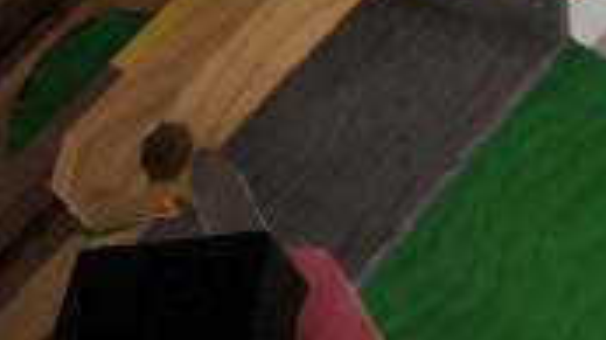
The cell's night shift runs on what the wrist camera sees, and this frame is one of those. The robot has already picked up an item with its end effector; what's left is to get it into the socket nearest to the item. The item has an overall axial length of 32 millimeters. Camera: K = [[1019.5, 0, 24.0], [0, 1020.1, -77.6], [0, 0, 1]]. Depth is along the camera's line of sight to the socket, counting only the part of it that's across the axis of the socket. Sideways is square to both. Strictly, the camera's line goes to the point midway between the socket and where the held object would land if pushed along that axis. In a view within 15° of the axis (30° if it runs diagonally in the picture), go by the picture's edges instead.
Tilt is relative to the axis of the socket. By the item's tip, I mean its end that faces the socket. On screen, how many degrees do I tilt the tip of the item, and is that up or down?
22°, down
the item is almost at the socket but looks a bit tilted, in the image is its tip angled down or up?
its tip is angled up.
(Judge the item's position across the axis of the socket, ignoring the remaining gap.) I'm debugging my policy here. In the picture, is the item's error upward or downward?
Upward
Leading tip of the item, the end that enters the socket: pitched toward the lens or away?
Away
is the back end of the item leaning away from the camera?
no
